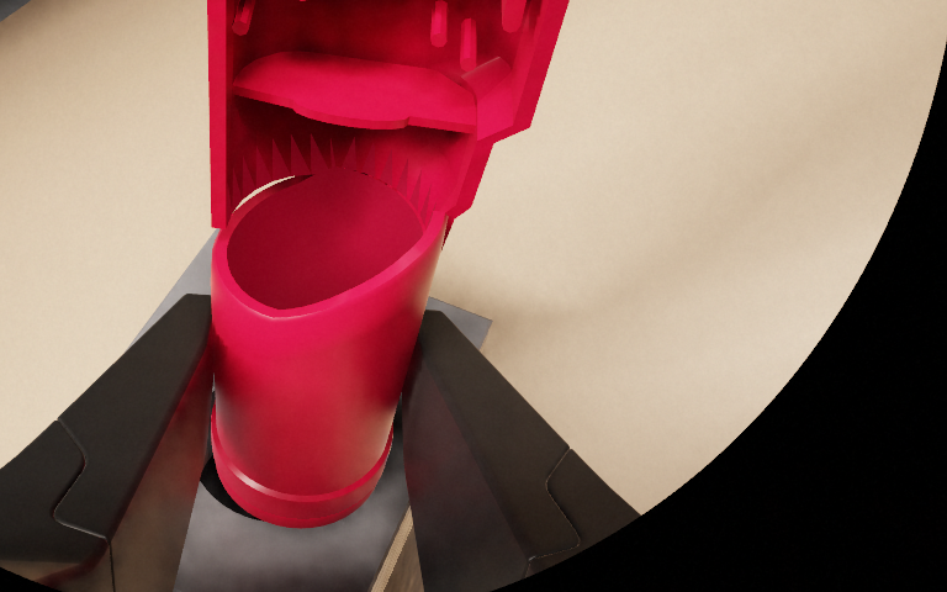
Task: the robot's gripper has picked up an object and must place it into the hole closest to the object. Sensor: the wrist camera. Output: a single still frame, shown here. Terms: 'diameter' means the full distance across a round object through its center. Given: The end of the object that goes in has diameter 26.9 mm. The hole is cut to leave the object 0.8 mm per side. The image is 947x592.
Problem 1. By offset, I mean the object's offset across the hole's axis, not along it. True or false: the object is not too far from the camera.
True
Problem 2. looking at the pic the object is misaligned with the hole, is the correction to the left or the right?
to the left
